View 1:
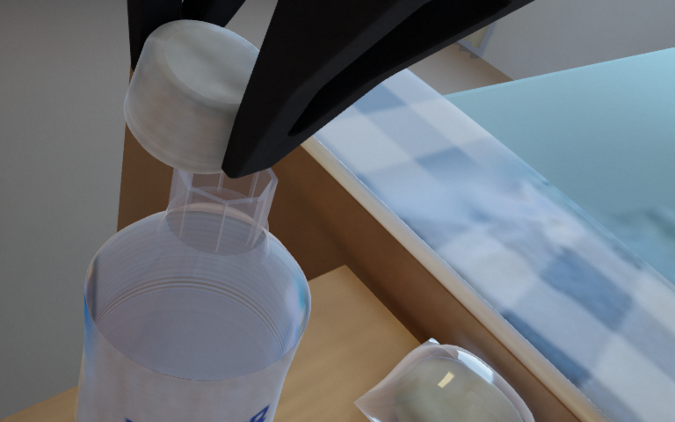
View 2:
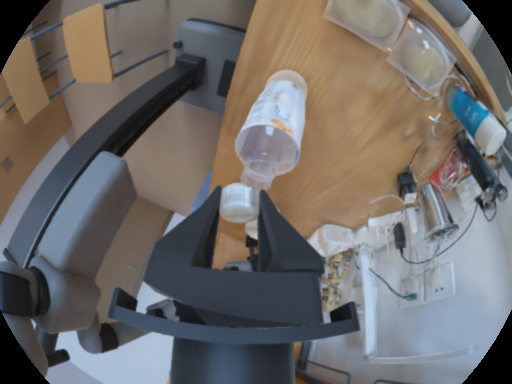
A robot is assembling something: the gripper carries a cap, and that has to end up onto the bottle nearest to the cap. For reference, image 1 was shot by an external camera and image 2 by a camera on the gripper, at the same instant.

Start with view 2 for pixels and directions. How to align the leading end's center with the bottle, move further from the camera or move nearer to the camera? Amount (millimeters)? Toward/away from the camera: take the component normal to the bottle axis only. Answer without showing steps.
Nearer, 6 mm
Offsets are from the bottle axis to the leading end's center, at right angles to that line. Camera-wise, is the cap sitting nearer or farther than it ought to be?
farther
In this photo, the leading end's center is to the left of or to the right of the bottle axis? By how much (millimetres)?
Left, 8 mm
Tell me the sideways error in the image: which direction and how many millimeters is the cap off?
Left, 8 mm
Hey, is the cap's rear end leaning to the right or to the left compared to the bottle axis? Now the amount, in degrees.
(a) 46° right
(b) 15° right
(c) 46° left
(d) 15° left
b
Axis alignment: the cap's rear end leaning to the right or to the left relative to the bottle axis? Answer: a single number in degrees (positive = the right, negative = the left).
15
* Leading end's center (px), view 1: [189, 128]
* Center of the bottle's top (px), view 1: [227, 171]
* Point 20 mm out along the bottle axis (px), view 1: [243, 98]
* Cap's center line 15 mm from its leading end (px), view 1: [210, 80]
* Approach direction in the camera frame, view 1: [-0.28, 0.74, 0.61]
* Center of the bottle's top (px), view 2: [254, 183]
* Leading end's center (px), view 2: [240, 193]
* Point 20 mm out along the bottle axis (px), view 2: [247, 204]
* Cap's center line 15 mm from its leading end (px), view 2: [239, 210]
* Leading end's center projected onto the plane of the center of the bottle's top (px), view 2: [243, 184]
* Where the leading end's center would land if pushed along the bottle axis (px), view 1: [184, 158]
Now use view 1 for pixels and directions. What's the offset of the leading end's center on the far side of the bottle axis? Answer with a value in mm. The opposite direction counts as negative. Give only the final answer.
2
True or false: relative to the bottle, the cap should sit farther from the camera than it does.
False
